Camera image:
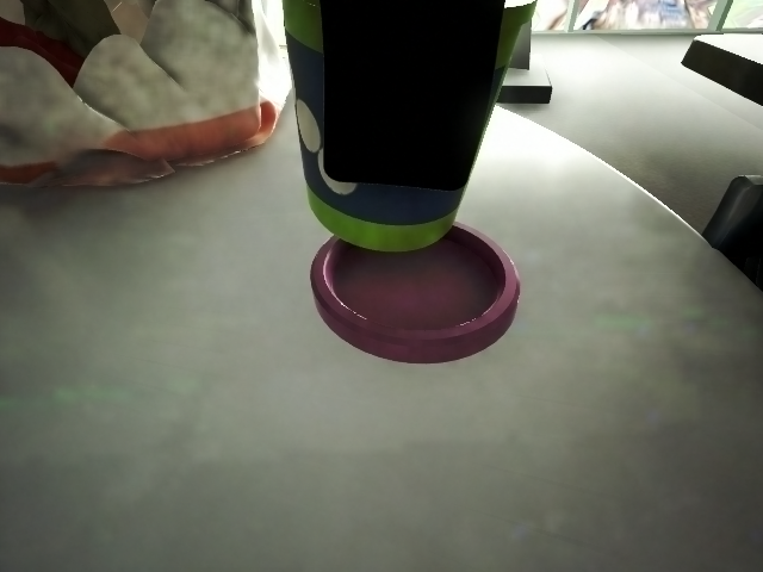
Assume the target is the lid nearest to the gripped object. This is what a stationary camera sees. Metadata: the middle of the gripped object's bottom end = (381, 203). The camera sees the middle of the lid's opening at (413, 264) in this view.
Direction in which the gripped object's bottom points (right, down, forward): [-0.10, 0.70, 0.71]
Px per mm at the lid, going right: 4.3
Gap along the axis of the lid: 10 mm
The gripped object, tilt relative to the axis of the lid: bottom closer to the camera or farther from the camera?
Farther
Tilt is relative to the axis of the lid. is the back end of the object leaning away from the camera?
no
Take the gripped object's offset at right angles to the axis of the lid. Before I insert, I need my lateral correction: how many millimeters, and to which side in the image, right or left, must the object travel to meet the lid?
8 mm, right
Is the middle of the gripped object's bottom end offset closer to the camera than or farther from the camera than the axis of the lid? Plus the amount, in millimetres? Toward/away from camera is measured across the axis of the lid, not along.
Farther, 12 mm
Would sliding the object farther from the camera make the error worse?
Yes
